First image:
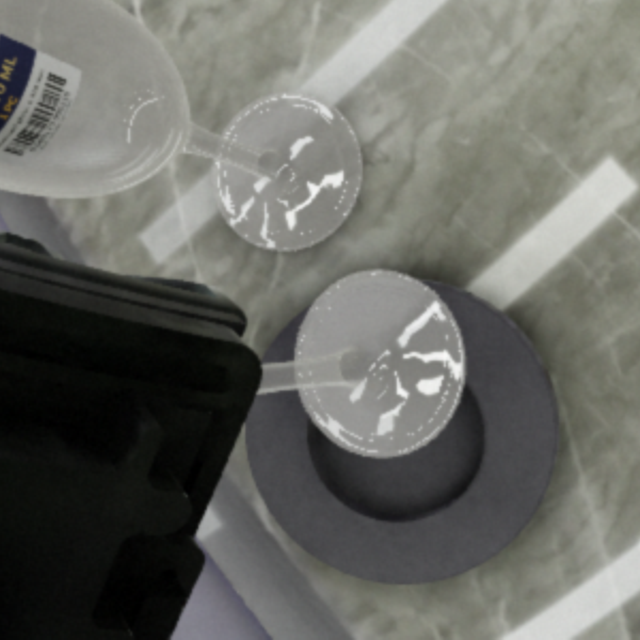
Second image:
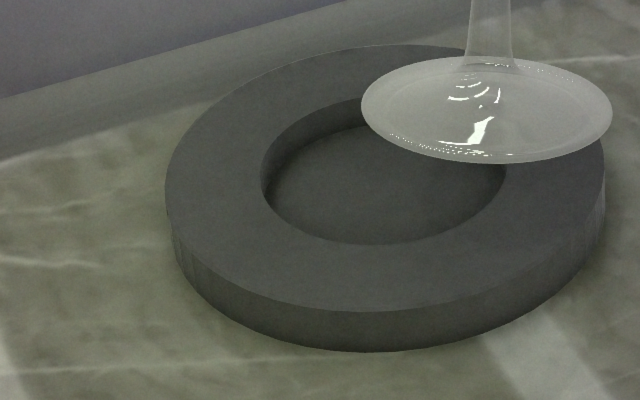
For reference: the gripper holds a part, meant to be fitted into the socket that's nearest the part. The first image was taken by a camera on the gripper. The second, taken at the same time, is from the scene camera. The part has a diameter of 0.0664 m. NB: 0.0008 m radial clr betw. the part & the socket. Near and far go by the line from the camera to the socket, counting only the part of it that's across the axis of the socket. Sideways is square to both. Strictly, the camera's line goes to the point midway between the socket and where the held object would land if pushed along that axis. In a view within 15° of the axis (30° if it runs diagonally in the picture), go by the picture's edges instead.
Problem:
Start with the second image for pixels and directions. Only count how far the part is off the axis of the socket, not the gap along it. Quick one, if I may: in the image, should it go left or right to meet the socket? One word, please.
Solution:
left

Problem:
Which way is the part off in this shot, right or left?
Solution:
It's off to the right.

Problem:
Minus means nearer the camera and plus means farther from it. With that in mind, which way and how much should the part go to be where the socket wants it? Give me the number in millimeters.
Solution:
+9 mm

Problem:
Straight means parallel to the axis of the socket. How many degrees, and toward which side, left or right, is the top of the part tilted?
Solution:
5.6 degrees, right

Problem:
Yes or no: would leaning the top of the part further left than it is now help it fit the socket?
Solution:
yes

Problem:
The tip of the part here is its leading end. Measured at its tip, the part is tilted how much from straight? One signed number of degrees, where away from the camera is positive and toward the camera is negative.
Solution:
-11.9°

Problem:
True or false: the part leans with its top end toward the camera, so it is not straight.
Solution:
False
